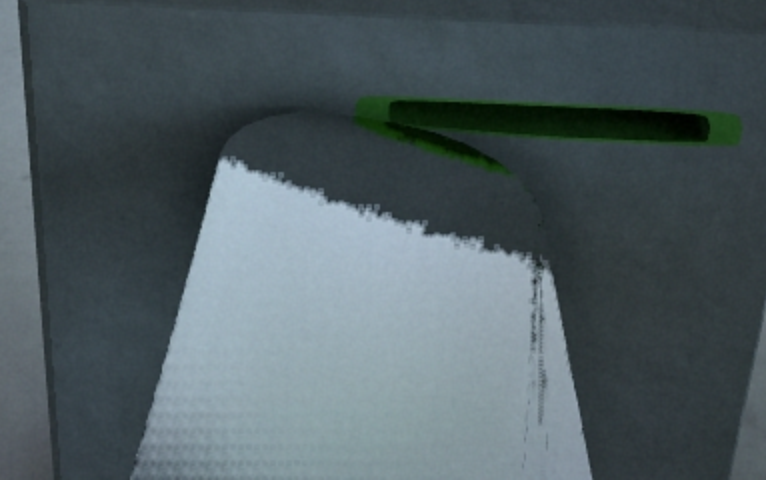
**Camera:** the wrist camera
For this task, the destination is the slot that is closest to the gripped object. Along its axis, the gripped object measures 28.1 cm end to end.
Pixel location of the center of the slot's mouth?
(548, 121)
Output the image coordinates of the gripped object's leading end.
(383, 125)
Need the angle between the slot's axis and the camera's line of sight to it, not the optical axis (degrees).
29°
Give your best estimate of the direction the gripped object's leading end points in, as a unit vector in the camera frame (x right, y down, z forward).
[0.02, -0.42, 0.91]
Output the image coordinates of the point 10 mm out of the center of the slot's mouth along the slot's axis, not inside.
(561, 175)
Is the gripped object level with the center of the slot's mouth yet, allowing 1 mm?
Yes
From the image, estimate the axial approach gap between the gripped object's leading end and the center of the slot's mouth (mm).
0.6 mm
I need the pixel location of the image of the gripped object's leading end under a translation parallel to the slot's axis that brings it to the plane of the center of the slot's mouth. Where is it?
(383, 122)
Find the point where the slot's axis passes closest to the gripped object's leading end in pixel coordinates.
(549, 124)
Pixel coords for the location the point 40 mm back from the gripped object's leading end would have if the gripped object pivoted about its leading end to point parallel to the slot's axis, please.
(382, 406)
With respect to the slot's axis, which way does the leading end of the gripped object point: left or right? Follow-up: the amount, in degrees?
0°
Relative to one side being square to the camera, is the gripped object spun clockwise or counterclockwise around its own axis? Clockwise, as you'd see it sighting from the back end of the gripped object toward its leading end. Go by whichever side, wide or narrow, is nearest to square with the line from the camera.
Clockwise
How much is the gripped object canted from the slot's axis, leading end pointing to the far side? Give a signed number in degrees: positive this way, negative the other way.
1
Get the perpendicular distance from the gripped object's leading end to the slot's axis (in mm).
15.5 mm
